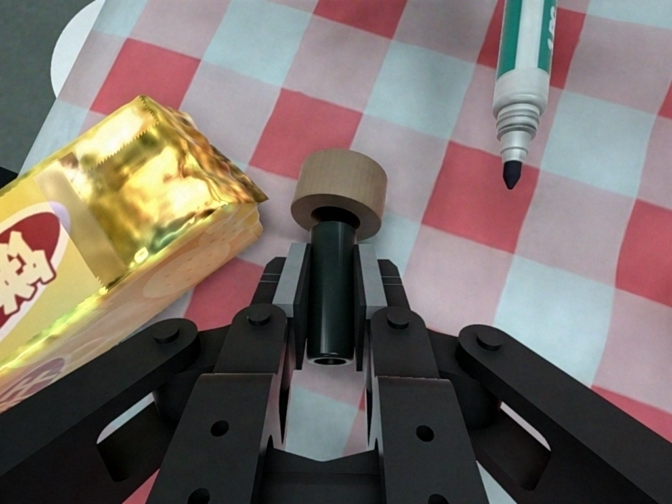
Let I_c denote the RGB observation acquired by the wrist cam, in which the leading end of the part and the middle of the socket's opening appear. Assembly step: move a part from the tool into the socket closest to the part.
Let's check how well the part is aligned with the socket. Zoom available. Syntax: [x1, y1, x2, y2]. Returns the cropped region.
[180, 110, 450, 380]
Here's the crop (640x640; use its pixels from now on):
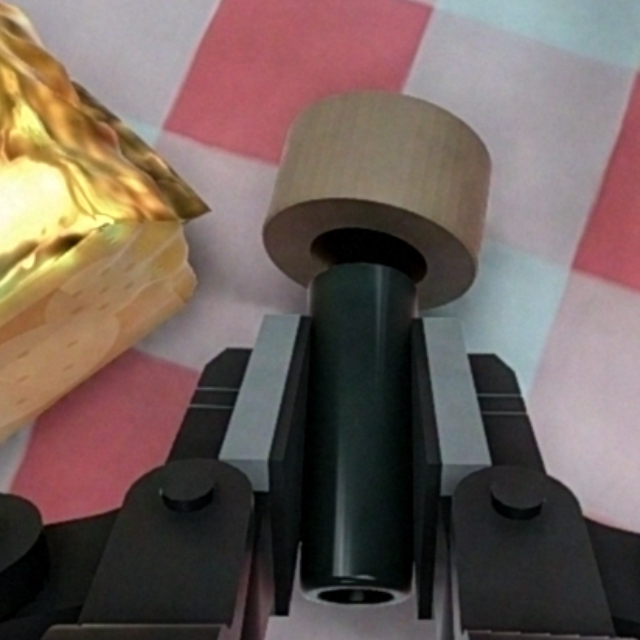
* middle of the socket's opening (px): (368, 261)
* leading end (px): (362, 291)
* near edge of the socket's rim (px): (374, 230)
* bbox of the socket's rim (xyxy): [309, 227, 427, 290]
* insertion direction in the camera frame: [0.18, -0.89, 0.41]
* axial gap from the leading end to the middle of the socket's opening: 5 mm
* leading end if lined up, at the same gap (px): (362, 290)
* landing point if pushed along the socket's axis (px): (368, 261)
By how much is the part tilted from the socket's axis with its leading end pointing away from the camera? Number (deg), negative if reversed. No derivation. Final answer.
+5
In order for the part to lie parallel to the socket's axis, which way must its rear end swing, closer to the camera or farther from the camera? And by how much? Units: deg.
5° farther
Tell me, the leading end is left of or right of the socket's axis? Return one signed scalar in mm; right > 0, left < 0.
0
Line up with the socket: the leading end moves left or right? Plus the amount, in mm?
0 mm
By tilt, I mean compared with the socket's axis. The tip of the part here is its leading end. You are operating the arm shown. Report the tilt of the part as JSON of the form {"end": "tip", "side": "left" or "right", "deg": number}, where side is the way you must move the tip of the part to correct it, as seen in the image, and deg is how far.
{"end": "tip", "side": "right", "deg": 9}
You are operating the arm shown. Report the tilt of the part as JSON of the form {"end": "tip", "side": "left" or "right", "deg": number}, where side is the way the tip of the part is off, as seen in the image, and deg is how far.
{"end": "tip", "side": "left", "deg": 9}
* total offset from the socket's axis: 0 mm
